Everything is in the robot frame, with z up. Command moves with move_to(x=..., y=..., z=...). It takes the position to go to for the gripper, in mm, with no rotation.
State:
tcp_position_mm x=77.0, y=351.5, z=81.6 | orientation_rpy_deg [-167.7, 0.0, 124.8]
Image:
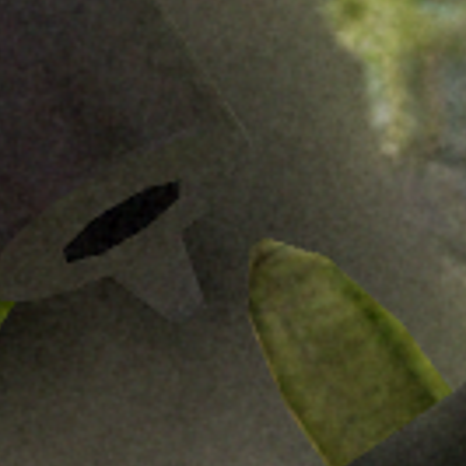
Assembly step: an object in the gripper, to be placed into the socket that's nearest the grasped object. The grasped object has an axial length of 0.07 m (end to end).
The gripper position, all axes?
x=77.0, y=351.5, z=81.6
